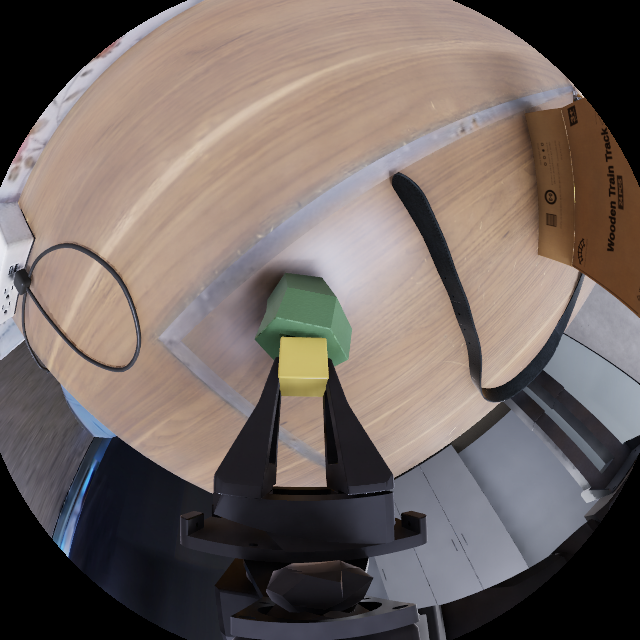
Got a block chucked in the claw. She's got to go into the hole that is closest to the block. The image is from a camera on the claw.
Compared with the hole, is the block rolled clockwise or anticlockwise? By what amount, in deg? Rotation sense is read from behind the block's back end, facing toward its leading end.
anticlockwise, 1 degree
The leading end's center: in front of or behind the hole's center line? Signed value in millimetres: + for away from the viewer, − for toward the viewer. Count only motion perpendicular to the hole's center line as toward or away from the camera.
-7.9
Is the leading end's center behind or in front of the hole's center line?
in front
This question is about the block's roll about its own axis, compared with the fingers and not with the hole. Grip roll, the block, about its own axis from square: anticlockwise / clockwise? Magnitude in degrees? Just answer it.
0 degrees
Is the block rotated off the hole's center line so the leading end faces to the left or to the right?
left
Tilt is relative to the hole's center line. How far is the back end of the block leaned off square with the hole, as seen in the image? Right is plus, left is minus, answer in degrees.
12°
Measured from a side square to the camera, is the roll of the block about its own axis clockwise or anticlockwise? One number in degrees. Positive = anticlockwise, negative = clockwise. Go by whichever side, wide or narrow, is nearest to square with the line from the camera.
-2
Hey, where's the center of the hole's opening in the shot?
[300, 350]
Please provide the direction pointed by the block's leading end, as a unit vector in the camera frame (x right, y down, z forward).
[-0.04, -0.77, 0.64]
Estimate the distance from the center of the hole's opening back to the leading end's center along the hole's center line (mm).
3.8 mm
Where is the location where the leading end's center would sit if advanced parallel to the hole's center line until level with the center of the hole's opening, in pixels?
[304, 344]
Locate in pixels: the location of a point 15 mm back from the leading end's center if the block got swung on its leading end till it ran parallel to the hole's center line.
[297, 370]
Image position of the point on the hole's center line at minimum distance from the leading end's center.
[299, 355]
